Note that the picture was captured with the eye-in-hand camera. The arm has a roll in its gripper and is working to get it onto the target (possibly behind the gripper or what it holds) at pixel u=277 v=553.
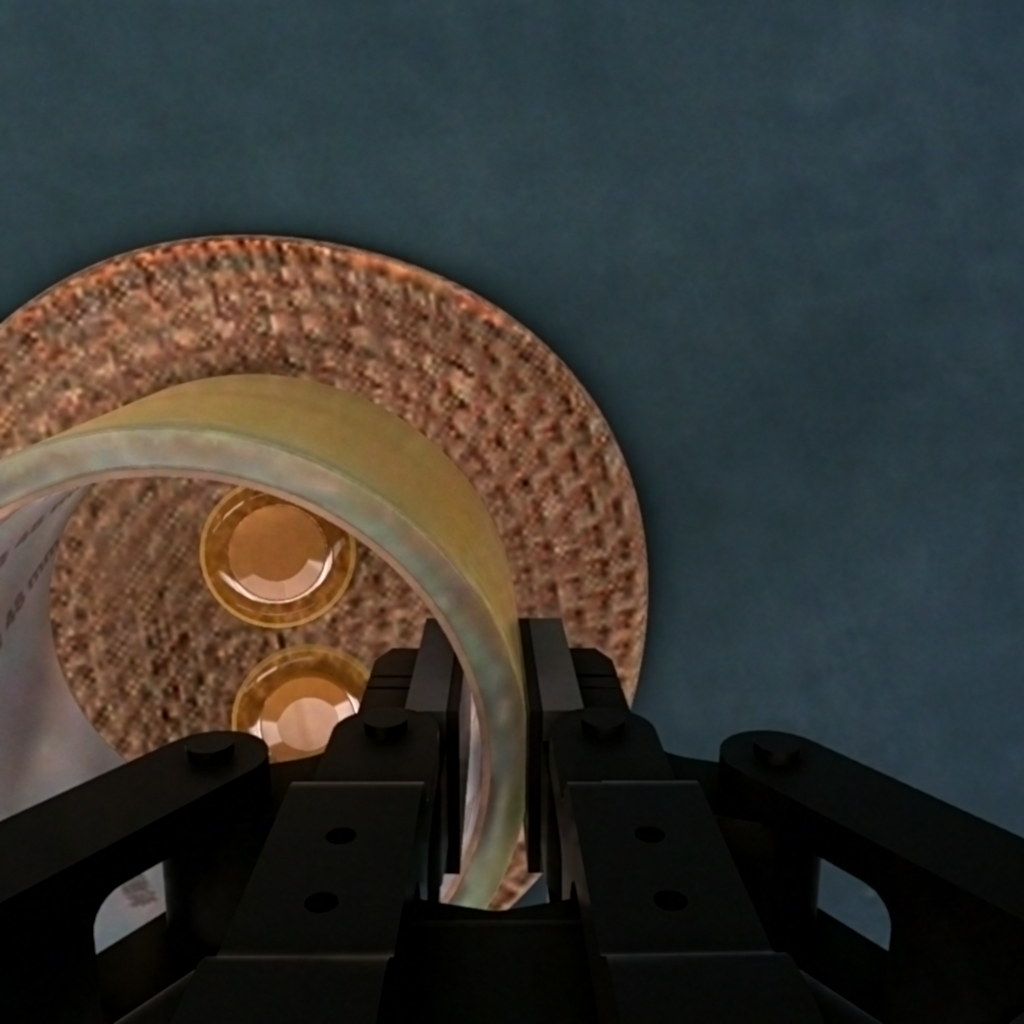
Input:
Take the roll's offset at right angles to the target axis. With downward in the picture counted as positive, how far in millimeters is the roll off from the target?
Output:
+11.0 mm

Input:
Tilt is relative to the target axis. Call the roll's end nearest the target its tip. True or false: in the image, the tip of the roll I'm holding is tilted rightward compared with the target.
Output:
True

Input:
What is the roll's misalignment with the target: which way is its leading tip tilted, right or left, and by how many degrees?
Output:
Right, 7 degrees

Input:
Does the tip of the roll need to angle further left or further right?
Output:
Further left

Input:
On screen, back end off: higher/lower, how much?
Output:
Lower, 12°

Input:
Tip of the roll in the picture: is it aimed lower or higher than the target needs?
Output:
higher
